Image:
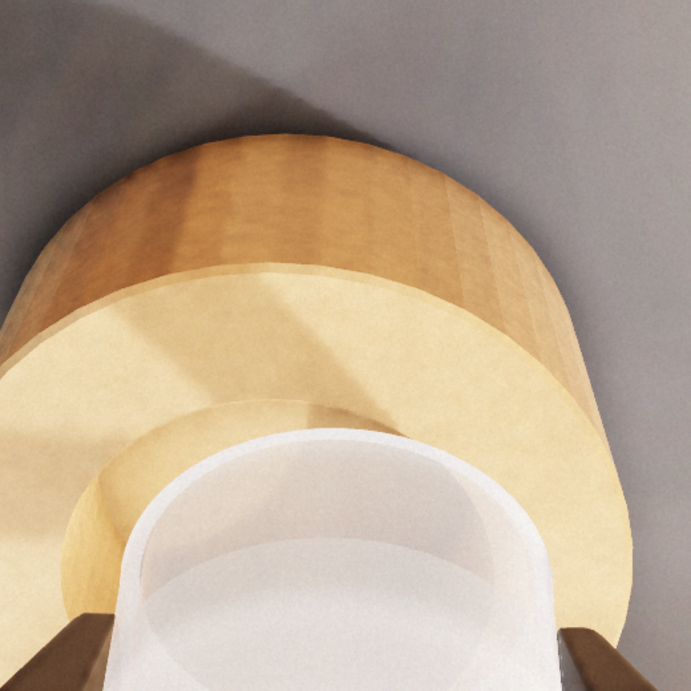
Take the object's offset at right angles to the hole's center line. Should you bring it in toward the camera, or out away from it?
Out away from it
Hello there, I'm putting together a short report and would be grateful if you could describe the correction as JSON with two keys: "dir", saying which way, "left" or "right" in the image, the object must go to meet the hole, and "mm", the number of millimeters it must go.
{"dir": "left", "mm": 5.1}
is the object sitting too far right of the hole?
yes
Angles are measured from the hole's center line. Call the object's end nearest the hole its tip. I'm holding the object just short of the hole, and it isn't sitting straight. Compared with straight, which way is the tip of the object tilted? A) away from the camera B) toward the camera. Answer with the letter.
B
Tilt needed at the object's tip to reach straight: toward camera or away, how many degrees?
Away, 8°
